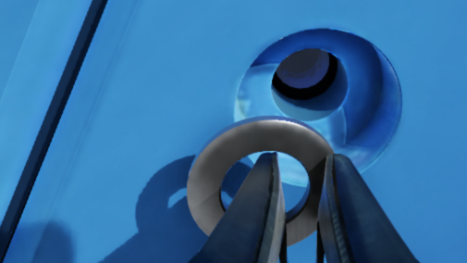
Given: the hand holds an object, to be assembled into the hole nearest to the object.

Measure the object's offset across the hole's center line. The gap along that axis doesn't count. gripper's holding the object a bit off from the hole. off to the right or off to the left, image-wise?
to the left
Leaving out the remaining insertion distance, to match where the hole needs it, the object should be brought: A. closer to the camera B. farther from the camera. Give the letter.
A
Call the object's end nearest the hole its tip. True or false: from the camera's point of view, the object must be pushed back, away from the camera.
False
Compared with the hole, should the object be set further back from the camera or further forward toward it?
Further forward
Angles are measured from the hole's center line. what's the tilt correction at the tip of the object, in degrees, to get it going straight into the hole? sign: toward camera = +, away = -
-5°
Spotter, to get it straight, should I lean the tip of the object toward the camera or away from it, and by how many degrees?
Away from the camera, 5°
